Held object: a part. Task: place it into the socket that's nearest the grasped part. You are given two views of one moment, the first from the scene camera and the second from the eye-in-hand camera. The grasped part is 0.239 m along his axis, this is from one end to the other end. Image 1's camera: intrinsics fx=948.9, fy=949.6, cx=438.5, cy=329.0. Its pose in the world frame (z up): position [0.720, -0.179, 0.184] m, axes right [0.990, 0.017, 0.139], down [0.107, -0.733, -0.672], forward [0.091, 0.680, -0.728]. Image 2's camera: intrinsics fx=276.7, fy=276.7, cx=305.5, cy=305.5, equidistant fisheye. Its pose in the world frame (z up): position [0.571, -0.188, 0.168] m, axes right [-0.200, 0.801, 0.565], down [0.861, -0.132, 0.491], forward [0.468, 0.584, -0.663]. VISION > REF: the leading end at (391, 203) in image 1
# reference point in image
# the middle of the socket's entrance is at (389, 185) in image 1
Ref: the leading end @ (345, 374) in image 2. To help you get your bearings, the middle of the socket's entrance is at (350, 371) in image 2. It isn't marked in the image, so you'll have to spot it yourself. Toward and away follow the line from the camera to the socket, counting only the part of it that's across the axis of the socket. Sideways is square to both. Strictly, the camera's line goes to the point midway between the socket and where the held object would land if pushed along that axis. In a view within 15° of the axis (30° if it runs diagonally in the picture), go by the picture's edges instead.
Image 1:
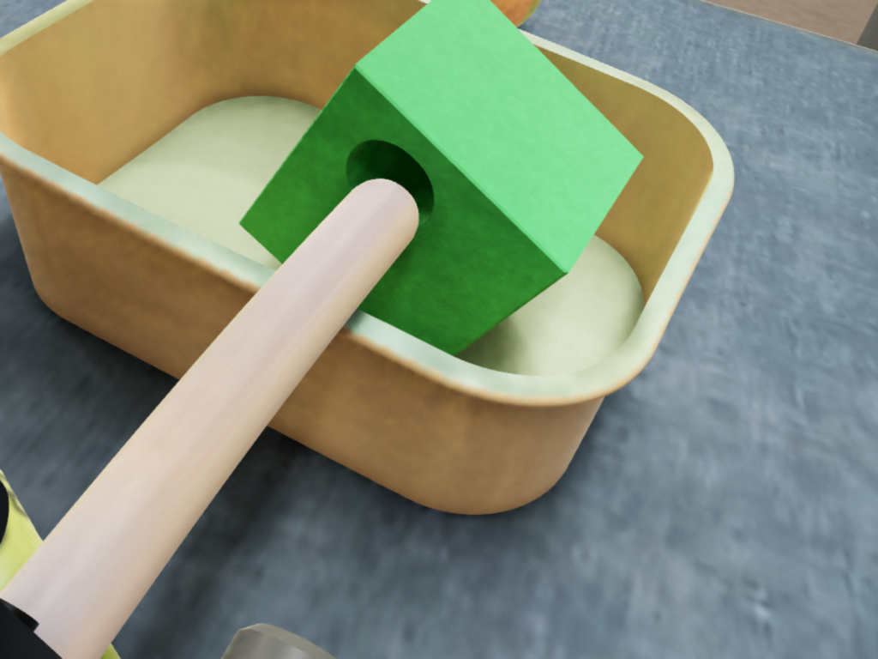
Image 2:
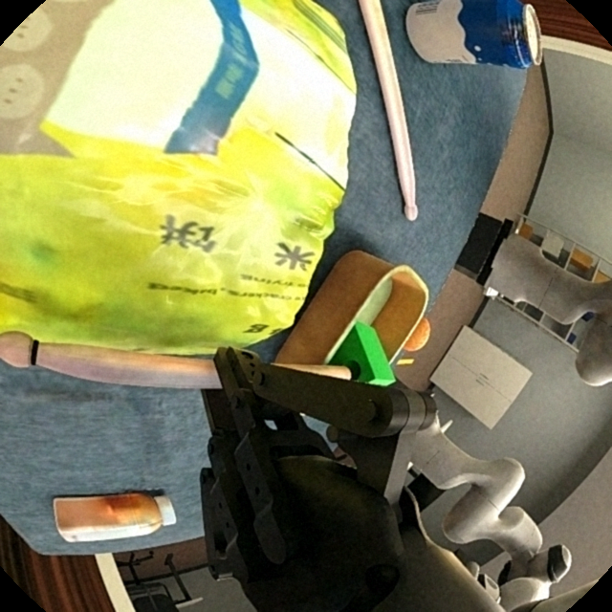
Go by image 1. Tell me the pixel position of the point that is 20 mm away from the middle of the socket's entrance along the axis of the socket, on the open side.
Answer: (338, 238)
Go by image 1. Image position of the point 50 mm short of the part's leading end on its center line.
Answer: (263, 362)
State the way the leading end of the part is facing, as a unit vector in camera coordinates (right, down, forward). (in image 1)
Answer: [0.39, -0.61, 0.69]
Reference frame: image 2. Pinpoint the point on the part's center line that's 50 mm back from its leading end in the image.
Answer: (308, 375)
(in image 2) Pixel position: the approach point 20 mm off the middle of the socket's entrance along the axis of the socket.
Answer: (338, 369)
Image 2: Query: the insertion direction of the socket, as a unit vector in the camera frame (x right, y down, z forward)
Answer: [0.63, 0.27, 0.73]
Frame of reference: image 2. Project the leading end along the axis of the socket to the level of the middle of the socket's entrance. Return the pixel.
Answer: (348, 375)
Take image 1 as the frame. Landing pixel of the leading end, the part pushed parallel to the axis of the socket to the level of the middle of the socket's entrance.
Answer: (405, 188)
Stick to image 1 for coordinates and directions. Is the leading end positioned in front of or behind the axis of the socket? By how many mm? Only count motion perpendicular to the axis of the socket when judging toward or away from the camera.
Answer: In front, 2.6 mm
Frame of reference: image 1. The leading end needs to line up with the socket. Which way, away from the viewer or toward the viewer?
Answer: Away
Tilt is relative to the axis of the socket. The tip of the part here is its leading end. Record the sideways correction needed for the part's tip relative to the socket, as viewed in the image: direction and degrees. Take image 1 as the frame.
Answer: Right, 3°
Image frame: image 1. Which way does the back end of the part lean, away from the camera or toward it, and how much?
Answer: Toward the camera, 4 degrees.
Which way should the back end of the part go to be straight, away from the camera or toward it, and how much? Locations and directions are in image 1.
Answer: Away from the camera, 4 degrees.
